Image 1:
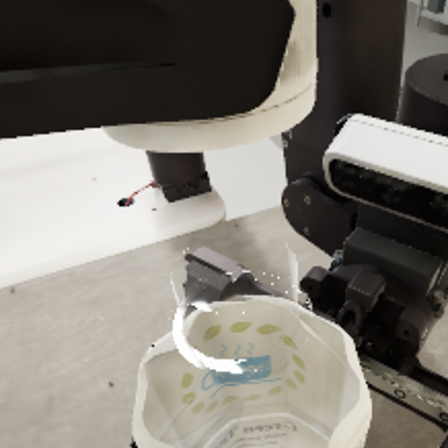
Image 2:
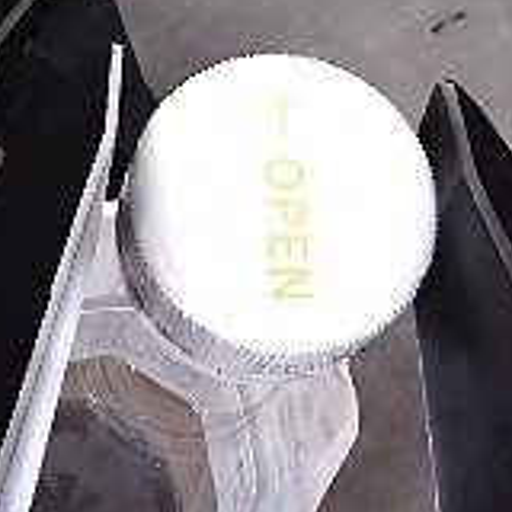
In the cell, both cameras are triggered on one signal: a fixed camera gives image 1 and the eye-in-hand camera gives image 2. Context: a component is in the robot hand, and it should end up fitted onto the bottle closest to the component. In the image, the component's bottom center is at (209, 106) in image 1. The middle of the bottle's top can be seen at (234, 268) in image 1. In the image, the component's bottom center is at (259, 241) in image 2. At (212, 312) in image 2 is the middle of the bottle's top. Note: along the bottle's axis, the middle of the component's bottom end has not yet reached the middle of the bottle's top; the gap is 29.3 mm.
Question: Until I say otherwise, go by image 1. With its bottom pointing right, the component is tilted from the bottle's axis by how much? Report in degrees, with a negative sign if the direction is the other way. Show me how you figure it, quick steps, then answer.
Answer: Bottom at (209, 106)
10 mm back along its center line: (194, 20)
If it were straight, that would be at (196, 21)
The difference has a component of 2.2 px left
At about 8.11 px/mm, that's 2.2 / 8.11 = 0.3 mm
Its back end leans asin(0.3 / 10) = 2° that way, so its bottom points right
Answer: 2

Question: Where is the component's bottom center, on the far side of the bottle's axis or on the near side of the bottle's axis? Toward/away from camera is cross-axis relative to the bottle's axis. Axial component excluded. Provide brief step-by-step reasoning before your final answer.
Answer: Image 1: bottom at (209, 106), bottle at (234, 268)
Image 2: bottom at (259, 241), bottle at (212, 312)
Let g be the gap along the axis, d the offset away from image 1's camera, and s the offset to the right in image 1
s ≈ -0.5 mm
In image 1 it looks 22.8 mm out along the axis: 0.76 g + 0.65 d = 22.8
In image 2 it looks 8.7 mm out along the axis: 0.33 g - 0.71 d + 0.63 s = 8.7
Solving: g = 29.2 mm, d = 0.9 mm
Answer: far side

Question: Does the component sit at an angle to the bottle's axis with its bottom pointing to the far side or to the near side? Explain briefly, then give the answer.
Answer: If it were straight, the component would be seen about 69° from end-on
It's seen about 72° from end-on
Its back end leans 72 - 69 = 3° to the far side, so its bottom points to the near side
Answer: near side
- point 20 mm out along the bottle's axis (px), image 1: (221, 171)
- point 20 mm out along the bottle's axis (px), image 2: (247, 263)
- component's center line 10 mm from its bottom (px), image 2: (278, 211)
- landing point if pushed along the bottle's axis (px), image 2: (207, 317)
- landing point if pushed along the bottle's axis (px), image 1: (232, 265)
